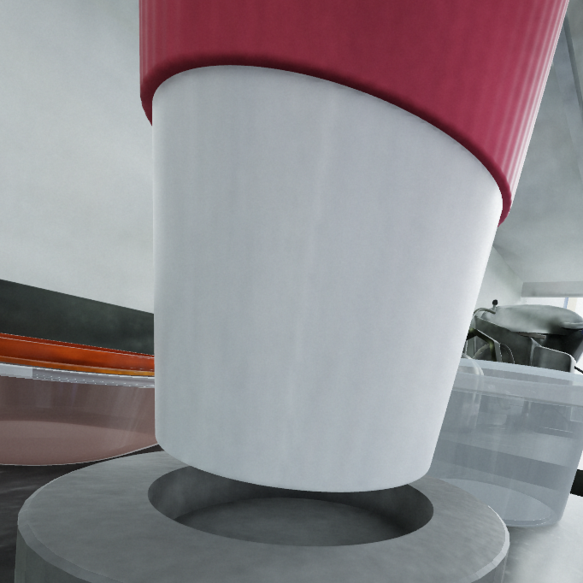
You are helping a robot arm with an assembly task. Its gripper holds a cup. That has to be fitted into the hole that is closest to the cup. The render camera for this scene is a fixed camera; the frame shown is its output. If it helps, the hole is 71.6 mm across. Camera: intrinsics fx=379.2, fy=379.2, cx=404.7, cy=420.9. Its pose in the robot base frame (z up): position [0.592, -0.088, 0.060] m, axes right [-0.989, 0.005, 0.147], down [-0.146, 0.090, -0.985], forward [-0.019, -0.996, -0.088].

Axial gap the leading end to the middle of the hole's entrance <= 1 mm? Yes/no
No
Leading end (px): (305, 443)
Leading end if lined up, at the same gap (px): (310, 442)

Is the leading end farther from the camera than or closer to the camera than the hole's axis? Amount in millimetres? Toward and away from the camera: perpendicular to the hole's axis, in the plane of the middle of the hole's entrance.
1 mm closer
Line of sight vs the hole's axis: 73°

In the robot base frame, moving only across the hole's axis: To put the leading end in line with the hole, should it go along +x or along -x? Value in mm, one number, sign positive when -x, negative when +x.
1
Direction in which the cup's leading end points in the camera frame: [-0.18, 0.97, 0.17]

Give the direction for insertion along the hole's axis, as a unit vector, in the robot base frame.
[0.00, 0.00, -1.00]

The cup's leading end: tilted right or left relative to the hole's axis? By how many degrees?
1° left

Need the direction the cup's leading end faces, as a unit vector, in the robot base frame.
[0.04, -0.09, -1.00]

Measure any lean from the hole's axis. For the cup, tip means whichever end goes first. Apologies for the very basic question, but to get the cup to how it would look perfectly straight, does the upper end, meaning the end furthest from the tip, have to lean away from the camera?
Yes

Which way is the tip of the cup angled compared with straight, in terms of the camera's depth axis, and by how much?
Away from the camera, 5°
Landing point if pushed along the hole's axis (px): (299, 490)
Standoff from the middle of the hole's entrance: 13 mm
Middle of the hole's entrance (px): (304, 489)
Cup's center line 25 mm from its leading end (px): (319, 349)

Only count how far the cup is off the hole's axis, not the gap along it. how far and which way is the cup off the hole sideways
1 mm left
